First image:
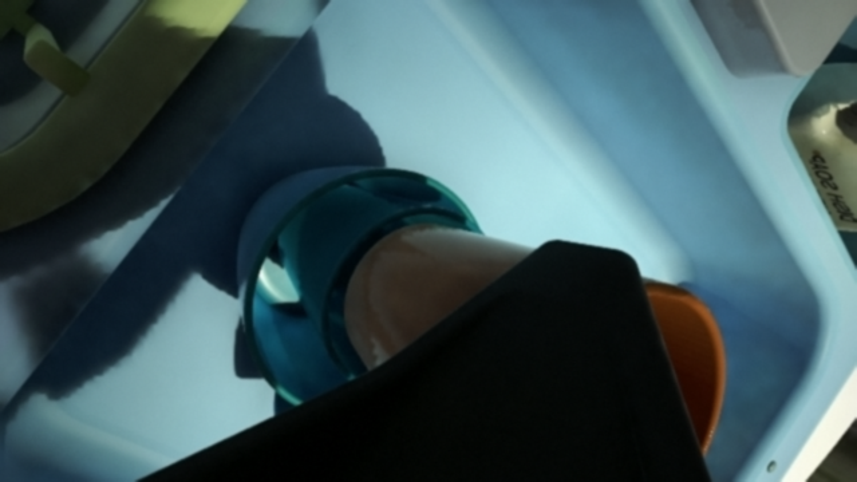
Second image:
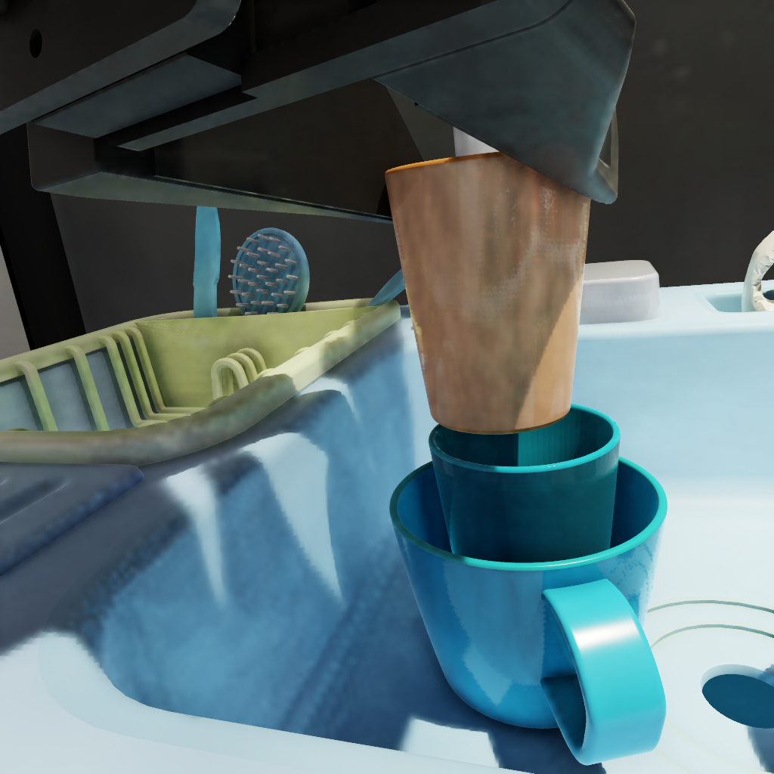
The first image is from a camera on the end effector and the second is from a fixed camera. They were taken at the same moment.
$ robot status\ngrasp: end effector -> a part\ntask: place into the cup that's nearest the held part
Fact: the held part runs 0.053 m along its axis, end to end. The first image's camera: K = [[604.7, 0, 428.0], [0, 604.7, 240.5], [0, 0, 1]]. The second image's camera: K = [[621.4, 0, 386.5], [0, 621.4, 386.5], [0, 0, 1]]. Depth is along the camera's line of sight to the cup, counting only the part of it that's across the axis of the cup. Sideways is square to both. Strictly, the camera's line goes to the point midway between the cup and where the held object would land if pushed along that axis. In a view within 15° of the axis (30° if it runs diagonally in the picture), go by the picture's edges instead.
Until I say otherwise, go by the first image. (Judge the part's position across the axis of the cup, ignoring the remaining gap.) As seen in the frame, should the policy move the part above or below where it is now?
Below
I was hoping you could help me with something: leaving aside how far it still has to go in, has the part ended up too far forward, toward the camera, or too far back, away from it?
forward
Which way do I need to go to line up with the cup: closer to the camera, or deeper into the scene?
Deeper into the scene.
